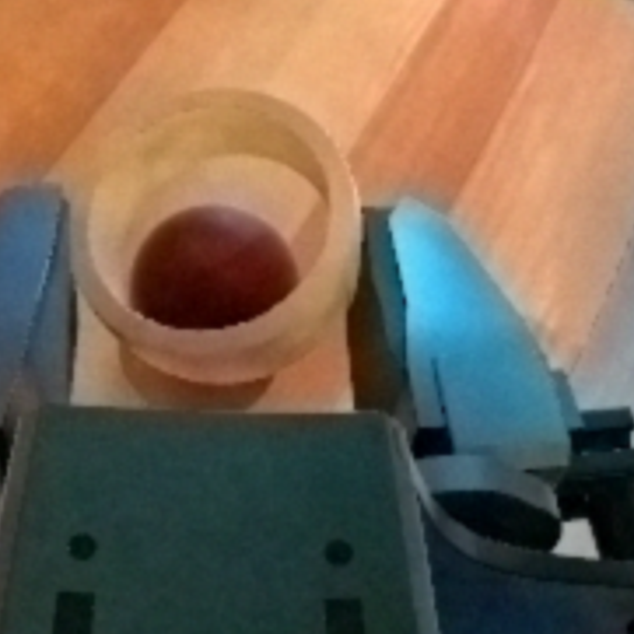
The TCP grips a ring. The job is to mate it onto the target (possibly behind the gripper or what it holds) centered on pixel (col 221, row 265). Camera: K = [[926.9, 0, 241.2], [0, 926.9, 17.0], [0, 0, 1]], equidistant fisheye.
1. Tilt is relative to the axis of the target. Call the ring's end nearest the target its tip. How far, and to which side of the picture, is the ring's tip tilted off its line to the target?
16.6° to the right
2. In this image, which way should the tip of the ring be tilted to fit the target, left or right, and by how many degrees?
Left, 16.6 degrees
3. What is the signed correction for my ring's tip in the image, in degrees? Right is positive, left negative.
-16.6°
